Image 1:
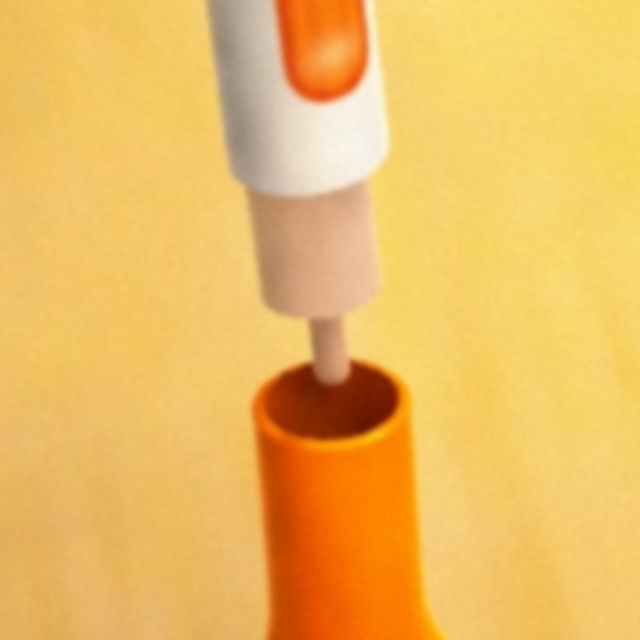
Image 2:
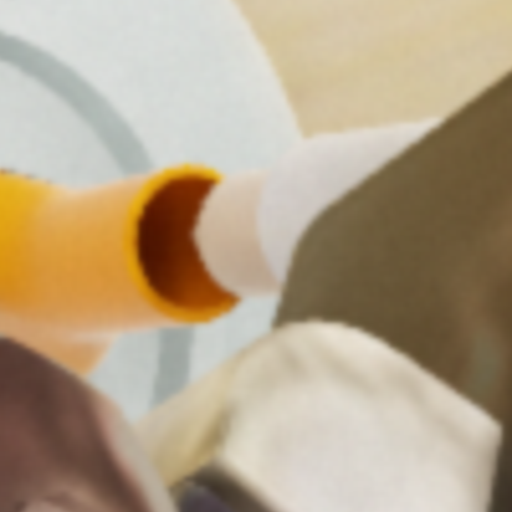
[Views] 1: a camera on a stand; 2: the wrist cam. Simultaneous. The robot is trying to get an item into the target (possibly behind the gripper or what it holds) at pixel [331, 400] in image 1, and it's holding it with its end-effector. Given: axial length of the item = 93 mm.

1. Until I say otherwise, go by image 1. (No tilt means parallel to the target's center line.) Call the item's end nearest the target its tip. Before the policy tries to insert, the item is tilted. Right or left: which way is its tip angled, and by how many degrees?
Right, 3 degrees

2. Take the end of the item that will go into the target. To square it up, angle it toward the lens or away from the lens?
Away from the lens
